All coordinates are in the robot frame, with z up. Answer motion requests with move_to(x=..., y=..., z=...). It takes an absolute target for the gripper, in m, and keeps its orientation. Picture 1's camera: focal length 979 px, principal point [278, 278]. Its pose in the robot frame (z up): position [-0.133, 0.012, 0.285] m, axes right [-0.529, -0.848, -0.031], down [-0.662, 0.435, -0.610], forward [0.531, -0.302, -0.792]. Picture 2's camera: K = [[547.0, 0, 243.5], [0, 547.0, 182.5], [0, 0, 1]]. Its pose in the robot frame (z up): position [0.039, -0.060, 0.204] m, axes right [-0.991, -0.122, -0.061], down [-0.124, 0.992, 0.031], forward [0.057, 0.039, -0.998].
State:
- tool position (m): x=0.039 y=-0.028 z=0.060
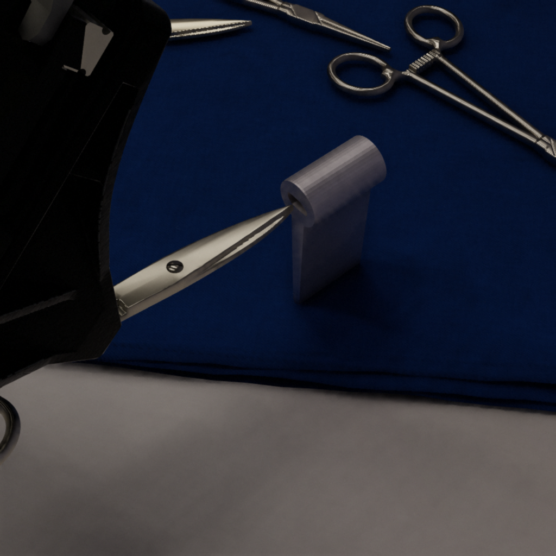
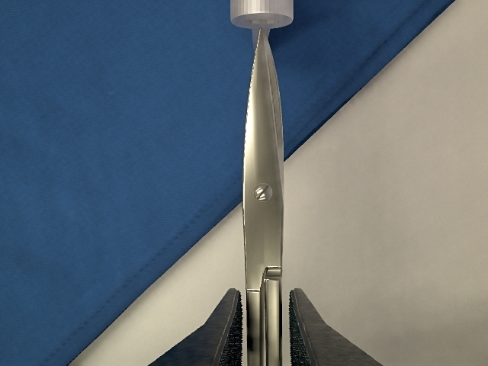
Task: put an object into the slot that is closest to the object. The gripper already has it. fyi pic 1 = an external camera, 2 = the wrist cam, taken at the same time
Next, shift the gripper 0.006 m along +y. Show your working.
Now at x=0.039 y=-0.028 z=0.060
Move by x=0.000 y=0.006 z=0.000
x: 0.039 + 0.000 = 0.039
y: -0.028 + 0.006 = -0.022
z: 0.060 + 0.000 = 0.060
=> move_to(x=0.039, y=-0.022, z=0.060)
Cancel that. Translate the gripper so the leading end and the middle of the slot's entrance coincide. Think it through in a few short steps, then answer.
Now at x=0.039 y=-0.028 z=0.060
Move by x=0.000 y=-0.002 z=0.000
x: 0.039 + 0.000 = 0.039
y: -0.028 - 0.002 = -0.030
z: 0.060 + 0.000 = 0.060
=> move_to(x=0.039, y=-0.030, z=0.060)
